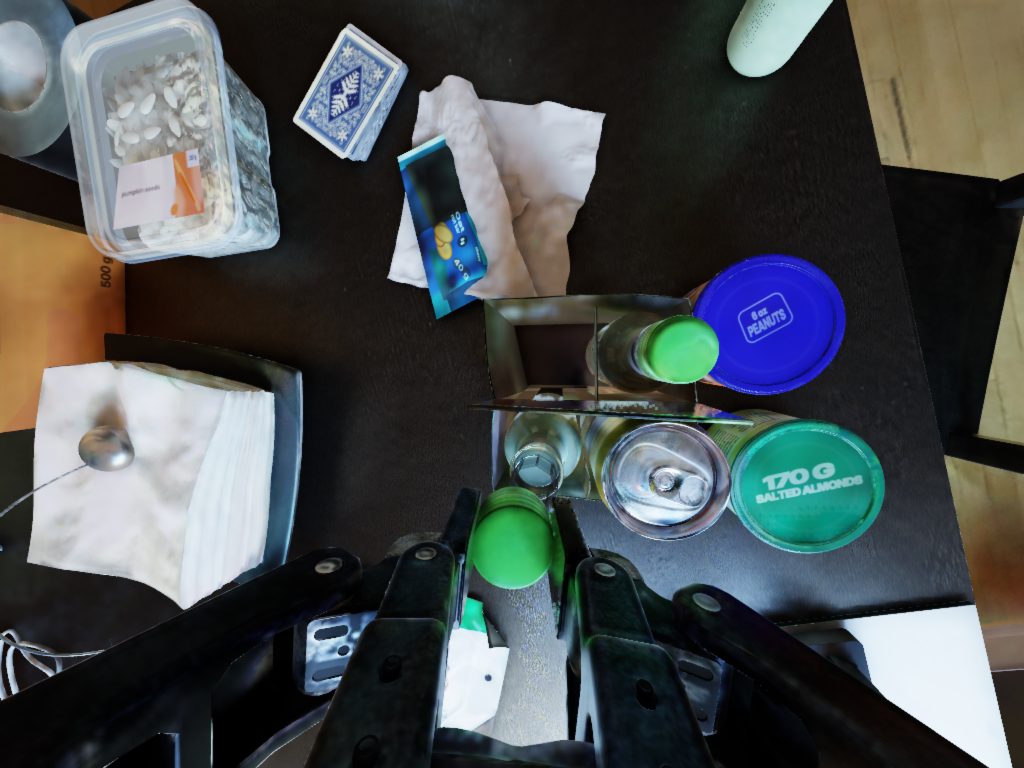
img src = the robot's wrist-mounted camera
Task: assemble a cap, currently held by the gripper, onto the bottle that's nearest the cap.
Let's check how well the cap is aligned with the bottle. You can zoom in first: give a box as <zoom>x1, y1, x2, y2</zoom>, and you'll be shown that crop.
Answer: <zoom>440, 440, 590, 590</zoom>
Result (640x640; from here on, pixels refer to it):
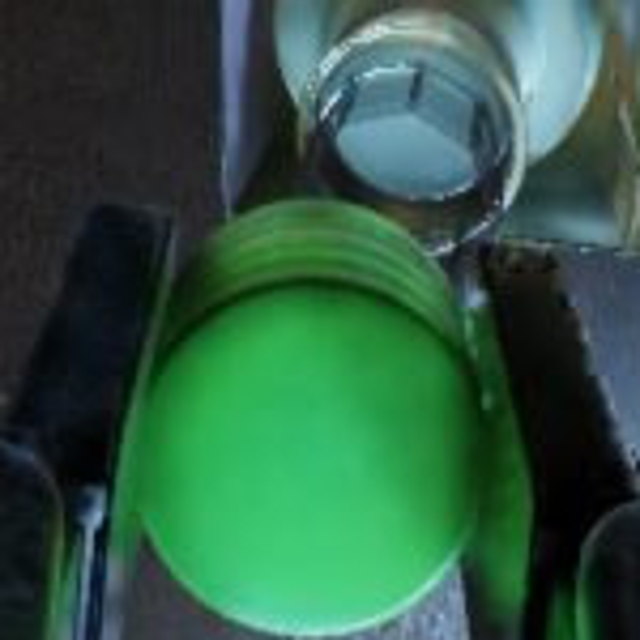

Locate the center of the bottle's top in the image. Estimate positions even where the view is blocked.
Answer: (397,202)

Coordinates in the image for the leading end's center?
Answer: (310,352)

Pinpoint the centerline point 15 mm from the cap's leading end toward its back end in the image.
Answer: (310,441)

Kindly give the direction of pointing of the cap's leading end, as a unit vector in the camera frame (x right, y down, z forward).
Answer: [0.00, 0.00, 1.00]

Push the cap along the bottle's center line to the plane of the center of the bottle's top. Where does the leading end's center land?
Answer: (344,240)

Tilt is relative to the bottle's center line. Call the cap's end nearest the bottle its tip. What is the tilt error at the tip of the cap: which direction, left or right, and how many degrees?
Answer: Left, 7°

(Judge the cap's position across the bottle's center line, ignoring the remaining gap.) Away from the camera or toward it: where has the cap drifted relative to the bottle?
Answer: Away from it

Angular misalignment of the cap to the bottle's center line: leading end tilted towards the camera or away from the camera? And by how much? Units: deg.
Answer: Away, 6 degrees

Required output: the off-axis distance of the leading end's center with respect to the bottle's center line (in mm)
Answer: 6.7 mm
